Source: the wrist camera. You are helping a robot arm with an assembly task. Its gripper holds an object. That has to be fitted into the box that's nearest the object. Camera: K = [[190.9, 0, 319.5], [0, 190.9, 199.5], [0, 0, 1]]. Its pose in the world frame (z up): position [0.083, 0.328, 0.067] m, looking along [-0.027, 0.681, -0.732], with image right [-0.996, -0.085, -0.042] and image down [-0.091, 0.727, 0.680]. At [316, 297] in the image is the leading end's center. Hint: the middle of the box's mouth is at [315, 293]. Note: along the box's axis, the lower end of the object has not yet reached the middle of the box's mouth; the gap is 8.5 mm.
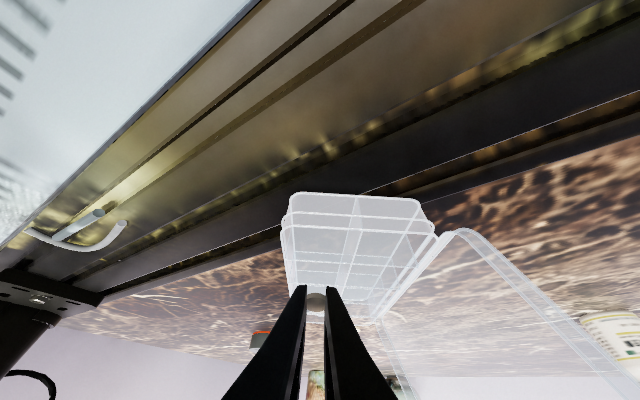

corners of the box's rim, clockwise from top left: [289, 282], [343, 286], [338, 302], [291, 299]
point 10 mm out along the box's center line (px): [314, 312]
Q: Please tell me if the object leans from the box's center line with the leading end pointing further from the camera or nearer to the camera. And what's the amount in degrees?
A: 12.4° further
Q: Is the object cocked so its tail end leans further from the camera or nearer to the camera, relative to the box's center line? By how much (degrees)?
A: 12.4° nearer
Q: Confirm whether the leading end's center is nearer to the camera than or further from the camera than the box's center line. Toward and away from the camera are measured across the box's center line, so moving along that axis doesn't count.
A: nearer
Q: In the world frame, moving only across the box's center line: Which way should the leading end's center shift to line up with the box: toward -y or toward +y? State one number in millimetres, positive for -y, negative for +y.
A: -16.6
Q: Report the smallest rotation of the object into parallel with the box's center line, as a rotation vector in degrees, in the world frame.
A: [-12, -1, 0]
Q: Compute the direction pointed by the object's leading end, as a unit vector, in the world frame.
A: [-0.03, 0.21, -0.98]
